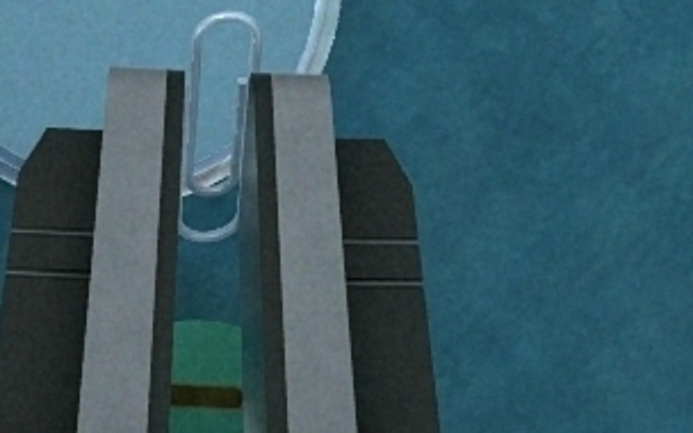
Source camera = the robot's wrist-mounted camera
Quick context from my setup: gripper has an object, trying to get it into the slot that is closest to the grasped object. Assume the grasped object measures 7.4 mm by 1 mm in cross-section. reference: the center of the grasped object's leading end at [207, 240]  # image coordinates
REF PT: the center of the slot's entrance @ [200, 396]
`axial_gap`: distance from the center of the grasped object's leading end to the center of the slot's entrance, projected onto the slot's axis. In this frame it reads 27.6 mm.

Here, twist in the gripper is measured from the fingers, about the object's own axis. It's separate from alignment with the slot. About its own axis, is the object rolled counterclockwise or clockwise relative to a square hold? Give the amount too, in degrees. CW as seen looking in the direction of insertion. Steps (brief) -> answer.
Across its leading end, its midline runs from [177, 242] to [237, 238]
Square in the fingers, that would run from [176, 239] to [237, 241]
So it's rolled about 9° counterclockwise
=> 9 degrees counterclockwise
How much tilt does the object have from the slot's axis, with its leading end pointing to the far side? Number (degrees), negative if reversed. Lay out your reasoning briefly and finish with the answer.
If it were straight, the object would be seen about 47° from end-on
It's seen about 45° from end-on
Its back end leans 47 - 45 = 2° to the near side, so its leading end points to the far side
=> 2
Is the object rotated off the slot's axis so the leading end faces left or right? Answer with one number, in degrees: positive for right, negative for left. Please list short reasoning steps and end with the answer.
Leading end at [207, 240]
20 mm back along its center line: [218, 81]
If it were straight, that would be at [220, 76]
The difference has a component of 2.0 px left
At about 11.18 px/mm, that's 2.0 / 11.18 = 0.2 mm
Its back end leans asin(0.2 / 20) = 1° that way, so its leading end points right
=> 1
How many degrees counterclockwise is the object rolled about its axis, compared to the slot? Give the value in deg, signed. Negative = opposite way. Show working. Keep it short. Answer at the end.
Across its leading end, its midline runs from [177, 242] to [237, 238]
Matched to the slot, that would run from [176, 239] to [237, 241]
So it's rolled about 10° counterclockwise
=> 10
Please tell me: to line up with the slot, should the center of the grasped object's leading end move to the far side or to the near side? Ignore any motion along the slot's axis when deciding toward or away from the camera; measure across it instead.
Far side
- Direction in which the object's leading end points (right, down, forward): [-0.07, 0.80, 0.60]
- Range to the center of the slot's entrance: 19.2 cm
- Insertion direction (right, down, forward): [-0.08, 0.82, 0.56]
